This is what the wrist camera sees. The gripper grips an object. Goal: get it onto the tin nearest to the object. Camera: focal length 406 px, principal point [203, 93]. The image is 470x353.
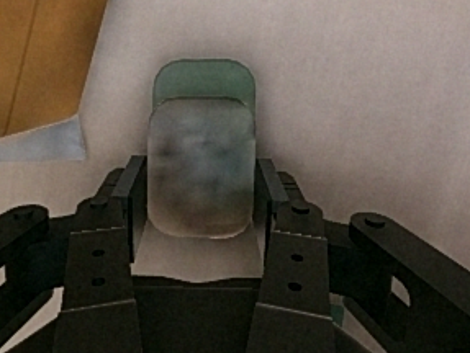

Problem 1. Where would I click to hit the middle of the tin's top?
[202, 129]

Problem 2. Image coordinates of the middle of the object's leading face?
[200, 166]

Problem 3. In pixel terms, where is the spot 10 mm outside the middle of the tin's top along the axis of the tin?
[202, 135]

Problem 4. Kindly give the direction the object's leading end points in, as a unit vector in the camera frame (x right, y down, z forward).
[0.01, -0.13, 0.99]

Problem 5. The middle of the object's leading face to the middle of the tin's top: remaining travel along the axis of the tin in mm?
Unclear from nearly end-on: roughly 0 to 9 mm. A look from the side would settle it.

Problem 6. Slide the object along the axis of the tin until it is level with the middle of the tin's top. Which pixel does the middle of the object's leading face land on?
[201, 161]

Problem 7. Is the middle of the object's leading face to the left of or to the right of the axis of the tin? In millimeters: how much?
0.7 mm left

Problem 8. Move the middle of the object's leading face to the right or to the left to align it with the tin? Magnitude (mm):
0.7 mm right

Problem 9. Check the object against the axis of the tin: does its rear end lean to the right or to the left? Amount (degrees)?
1° right

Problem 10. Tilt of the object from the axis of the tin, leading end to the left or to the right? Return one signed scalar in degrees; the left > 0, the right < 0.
1

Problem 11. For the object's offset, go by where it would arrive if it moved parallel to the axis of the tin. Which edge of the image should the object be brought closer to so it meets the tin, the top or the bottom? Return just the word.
top

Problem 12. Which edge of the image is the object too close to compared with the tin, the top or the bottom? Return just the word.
bottom
